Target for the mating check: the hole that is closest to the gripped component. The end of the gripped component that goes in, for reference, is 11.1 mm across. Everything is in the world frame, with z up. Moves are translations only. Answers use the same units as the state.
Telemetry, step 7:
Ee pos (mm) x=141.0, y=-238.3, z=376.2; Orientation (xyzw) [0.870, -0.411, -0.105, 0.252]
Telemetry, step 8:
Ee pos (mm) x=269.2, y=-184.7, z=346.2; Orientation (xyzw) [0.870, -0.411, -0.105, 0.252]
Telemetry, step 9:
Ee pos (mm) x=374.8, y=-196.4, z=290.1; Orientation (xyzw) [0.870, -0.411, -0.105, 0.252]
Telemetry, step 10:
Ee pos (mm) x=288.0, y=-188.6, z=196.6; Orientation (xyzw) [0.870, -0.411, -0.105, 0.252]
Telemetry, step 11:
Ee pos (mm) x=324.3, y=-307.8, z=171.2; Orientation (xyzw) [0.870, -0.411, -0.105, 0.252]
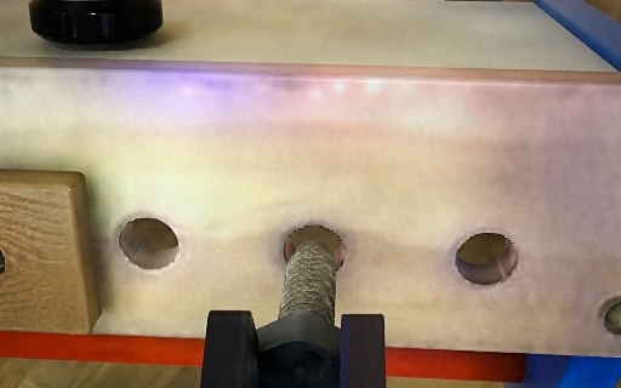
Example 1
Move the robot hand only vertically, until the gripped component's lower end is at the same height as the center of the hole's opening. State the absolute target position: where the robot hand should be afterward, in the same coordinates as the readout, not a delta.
x=324.3, y=-307.8, z=169.4

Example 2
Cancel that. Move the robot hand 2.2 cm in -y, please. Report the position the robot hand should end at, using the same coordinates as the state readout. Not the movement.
x=324.3, y=-329.8, z=171.2
